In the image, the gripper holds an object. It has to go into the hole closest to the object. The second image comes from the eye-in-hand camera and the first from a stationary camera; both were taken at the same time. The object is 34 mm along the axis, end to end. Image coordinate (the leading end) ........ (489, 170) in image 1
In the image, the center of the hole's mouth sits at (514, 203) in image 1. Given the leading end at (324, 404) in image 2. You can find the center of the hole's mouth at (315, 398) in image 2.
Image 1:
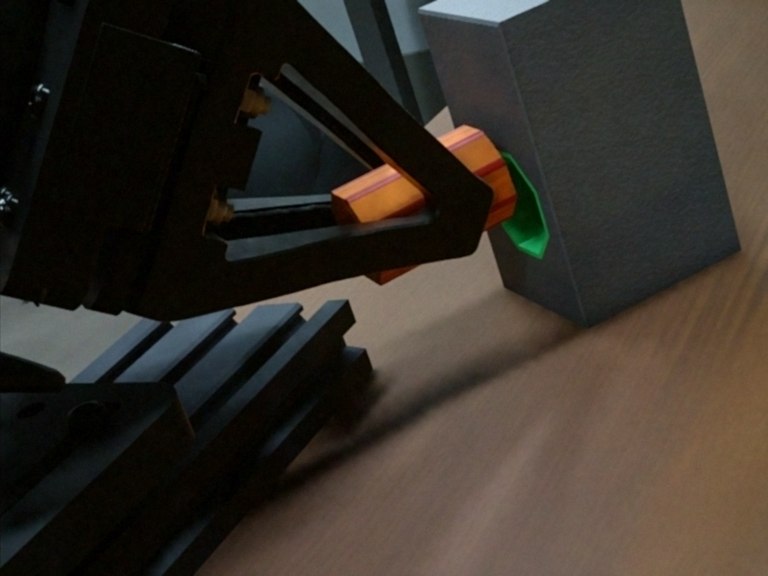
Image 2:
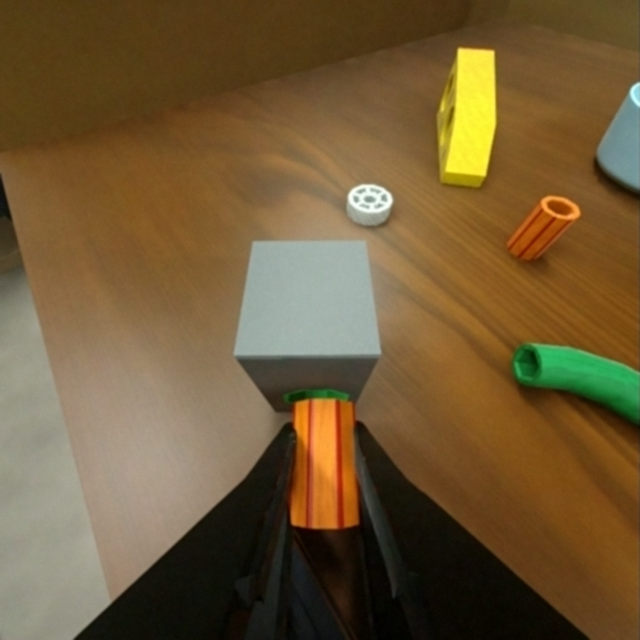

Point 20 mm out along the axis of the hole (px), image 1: (437, 239)
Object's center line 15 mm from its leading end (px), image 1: (431, 200)
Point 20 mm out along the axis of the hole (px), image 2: (315, 453)
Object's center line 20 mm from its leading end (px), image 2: (324, 467)
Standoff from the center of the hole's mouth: 5 mm
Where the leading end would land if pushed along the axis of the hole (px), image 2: (323, 391)
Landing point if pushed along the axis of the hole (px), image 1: (507, 162)

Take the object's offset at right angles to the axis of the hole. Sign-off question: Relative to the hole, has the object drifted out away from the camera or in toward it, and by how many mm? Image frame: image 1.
In toward the camera, 7 mm

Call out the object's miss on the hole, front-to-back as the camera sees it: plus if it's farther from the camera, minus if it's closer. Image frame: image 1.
-7 mm

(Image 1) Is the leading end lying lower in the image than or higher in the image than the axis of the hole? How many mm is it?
Higher, 9 mm

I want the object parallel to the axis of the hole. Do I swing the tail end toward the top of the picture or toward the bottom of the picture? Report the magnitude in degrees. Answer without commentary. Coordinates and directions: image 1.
Up, 2 degrees

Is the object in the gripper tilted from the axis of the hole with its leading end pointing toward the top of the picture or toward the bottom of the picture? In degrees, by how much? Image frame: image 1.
Up, 2 degrees

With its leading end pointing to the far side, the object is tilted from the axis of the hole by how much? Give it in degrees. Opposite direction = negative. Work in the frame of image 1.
-1

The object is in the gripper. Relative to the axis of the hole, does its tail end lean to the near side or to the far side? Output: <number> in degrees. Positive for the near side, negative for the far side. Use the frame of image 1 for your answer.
-1
